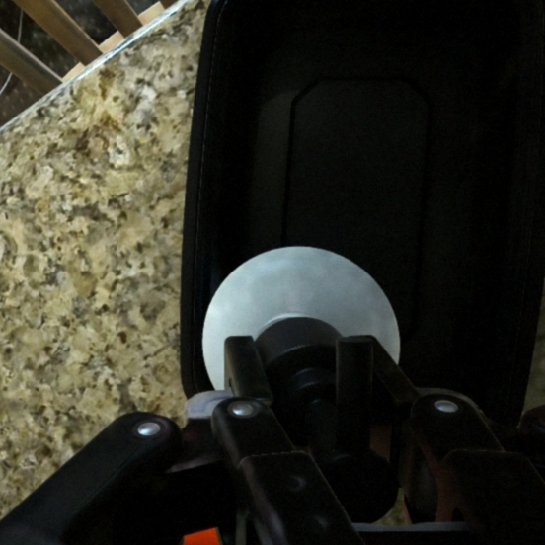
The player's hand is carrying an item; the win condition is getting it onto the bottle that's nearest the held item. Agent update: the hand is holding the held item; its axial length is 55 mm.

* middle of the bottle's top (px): (290, 358)
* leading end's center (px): (298, 364)
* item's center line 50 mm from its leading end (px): (348, 477)
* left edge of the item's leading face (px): (246, 367)
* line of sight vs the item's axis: 27 deg
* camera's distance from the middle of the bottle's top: 18.6 cm

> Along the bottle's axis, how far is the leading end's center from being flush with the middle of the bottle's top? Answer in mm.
Hard to tell from nearly end-on: probably 3 to 23 mm. A side view would settle it.
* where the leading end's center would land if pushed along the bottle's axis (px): (300, 357)

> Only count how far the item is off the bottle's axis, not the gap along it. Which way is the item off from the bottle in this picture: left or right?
right

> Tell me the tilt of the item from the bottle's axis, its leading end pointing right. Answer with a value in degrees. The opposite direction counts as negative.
-14

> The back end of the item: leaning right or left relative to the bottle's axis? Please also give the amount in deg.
right, 14 deg

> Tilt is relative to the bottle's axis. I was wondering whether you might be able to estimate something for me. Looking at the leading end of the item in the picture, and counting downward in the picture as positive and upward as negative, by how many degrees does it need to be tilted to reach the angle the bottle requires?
+17°

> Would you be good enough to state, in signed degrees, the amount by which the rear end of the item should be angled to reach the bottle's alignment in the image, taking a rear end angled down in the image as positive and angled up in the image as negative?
-17°

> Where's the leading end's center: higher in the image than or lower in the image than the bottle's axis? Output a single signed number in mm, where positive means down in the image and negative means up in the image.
-0.4
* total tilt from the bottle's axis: 22 deg
